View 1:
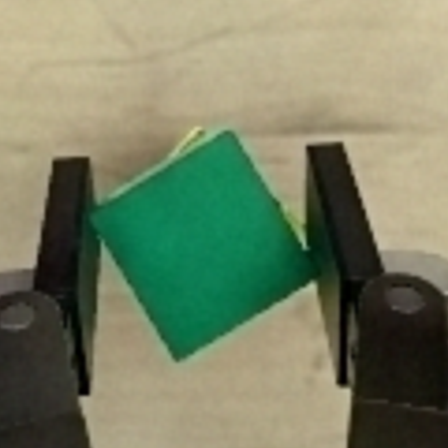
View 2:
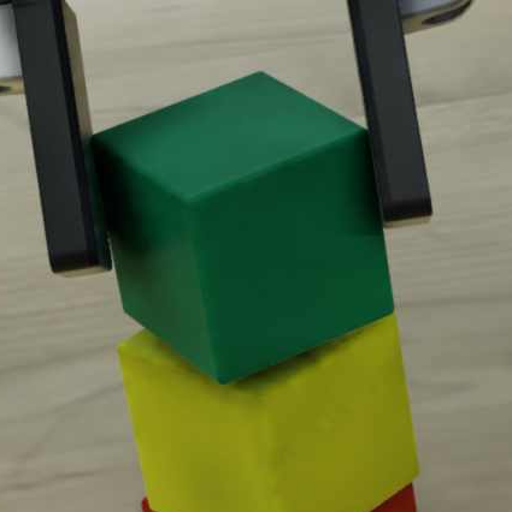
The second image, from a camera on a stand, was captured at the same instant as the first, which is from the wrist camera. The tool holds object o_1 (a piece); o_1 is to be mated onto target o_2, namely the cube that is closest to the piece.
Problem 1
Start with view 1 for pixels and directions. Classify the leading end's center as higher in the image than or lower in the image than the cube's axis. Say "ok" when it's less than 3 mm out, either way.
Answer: ok
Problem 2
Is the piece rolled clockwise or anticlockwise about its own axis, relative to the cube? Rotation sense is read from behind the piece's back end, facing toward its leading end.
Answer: clockwise
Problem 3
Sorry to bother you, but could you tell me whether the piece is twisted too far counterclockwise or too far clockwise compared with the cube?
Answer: Clockwise
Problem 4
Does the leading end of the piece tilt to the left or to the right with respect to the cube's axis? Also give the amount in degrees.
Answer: 0.4 degrees right
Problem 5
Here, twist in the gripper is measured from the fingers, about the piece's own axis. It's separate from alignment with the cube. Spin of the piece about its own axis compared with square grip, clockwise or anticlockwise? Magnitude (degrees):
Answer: 28.1 degrees anticlockwise
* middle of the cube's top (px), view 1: (205, 229)
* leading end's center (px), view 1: (201, 224)
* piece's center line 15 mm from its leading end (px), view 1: (202, 234)
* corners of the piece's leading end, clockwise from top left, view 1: (102, 198), (224, 124), (301, 250), (178, 324)
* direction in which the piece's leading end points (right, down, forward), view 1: [0.04, 0.04, 1.00]
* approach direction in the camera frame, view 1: [0.04, 0.04, 1.00]
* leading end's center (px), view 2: (257, 314)
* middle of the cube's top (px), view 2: (254, 325)
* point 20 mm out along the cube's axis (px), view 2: (232, 203)
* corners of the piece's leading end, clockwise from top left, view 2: (122, 314), (291, 245), (397, 314), (221, 389)
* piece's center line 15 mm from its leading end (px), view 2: (241, 222)
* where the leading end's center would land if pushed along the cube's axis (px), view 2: (260, 329)
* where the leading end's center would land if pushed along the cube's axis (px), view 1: (201, 222)
